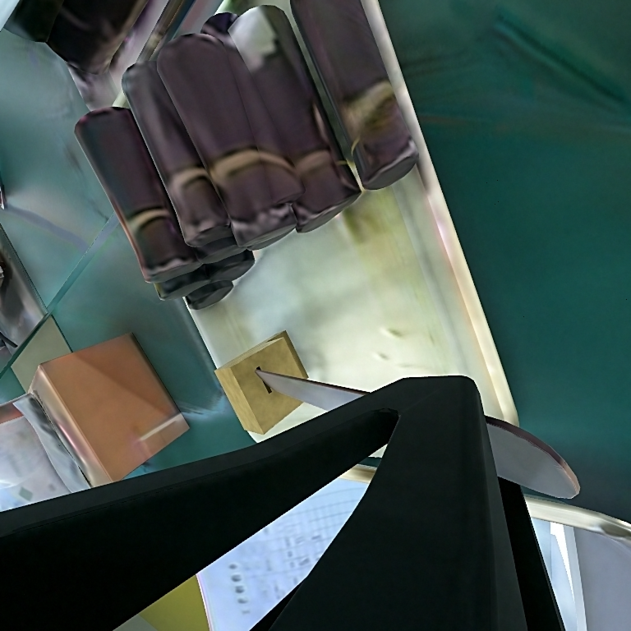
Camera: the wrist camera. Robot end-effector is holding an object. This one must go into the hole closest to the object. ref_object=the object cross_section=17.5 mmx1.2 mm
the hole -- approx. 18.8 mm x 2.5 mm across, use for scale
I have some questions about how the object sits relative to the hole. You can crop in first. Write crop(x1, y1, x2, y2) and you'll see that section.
crop(190, 310, 340, 460)
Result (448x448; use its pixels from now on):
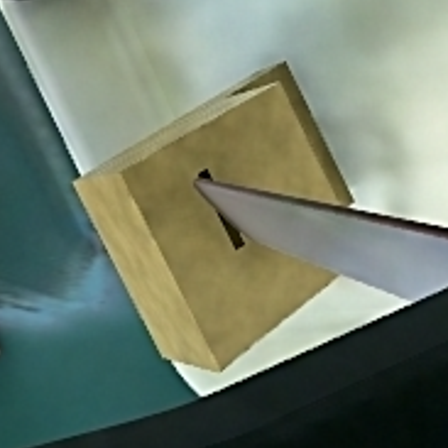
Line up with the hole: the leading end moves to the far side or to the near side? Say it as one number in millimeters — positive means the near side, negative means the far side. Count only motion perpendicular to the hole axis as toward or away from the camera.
-5.1
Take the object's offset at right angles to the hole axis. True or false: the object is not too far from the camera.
True
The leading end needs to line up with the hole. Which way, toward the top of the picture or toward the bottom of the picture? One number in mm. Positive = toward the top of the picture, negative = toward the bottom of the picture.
-0.6
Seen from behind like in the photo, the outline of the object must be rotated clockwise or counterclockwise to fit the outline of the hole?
clockwise
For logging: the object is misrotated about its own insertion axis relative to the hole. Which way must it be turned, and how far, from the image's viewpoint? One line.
clockwise 18 degrees
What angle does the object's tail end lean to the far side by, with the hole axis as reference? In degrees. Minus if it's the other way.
-10
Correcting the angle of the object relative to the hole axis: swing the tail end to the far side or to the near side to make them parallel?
far side
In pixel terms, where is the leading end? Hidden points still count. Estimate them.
(216, 206)
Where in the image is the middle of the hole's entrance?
(221, 209)
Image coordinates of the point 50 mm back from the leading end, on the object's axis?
(306, 234)
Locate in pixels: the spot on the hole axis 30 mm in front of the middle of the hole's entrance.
(292, 204)
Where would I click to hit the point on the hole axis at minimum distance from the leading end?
(239, 208)
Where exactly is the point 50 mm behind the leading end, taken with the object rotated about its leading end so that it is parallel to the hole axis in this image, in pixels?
(356, 195)
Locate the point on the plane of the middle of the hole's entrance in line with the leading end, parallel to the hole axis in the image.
(199, 208)
